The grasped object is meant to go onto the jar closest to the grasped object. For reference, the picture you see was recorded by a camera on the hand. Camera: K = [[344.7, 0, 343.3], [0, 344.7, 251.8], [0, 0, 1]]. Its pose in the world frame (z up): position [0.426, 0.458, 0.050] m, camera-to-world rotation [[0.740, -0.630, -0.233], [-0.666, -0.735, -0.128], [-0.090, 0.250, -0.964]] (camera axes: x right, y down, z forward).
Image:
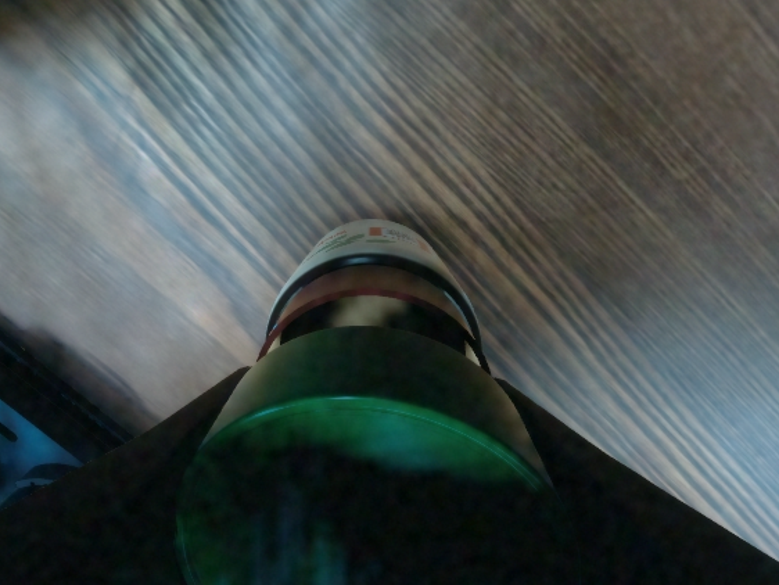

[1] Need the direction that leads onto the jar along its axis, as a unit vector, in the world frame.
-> [0.00, 0.00, -1.00]
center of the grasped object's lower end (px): (368, 464)
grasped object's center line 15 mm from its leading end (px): (364, 535)

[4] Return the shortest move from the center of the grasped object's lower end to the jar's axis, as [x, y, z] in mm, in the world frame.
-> [4.9, 5.6, 0.0]

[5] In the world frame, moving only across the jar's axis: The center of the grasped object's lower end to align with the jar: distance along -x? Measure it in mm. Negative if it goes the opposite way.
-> -5

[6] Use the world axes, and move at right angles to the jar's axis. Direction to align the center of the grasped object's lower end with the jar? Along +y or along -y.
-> +y

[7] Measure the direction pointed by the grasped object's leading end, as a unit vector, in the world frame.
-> [0.03, -0.01, -1.00]

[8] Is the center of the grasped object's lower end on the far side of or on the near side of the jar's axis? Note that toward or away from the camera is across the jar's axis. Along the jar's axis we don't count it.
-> far side

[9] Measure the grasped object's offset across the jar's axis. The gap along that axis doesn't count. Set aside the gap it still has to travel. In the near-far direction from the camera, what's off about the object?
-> It's too far from the camera.

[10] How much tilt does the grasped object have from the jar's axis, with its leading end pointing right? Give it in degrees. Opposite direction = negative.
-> 2

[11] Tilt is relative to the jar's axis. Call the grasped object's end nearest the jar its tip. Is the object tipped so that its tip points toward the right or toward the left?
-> Its tip points toward the right.
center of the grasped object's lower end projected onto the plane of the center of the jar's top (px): (369, 427)
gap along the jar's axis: 11 mm
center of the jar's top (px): (369, 401)
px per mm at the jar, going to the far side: 3.5

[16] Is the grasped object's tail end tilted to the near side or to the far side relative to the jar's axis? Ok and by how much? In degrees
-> 1 degree to the far side
